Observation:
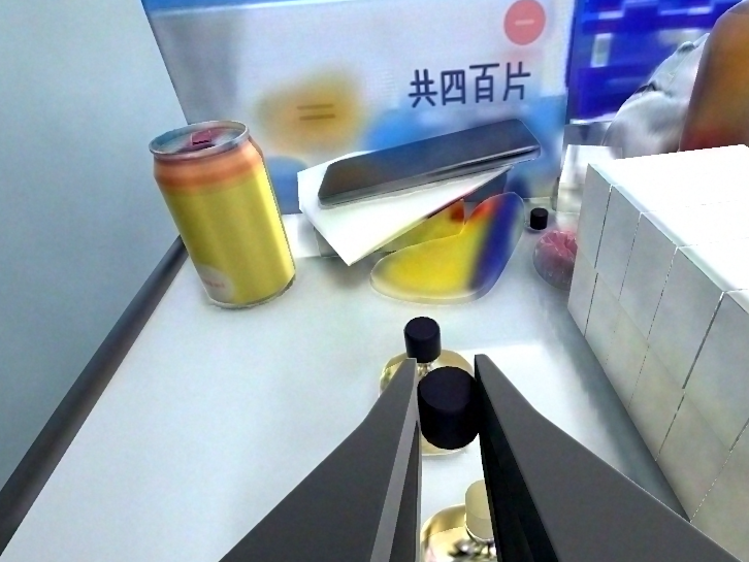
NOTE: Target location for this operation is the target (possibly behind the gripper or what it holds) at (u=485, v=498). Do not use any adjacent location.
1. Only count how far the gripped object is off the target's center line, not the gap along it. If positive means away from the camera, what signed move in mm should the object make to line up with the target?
-2.3 mm

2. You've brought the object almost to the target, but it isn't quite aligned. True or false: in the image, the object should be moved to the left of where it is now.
False

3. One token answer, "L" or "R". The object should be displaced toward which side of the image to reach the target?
R

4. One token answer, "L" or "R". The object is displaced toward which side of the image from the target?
L
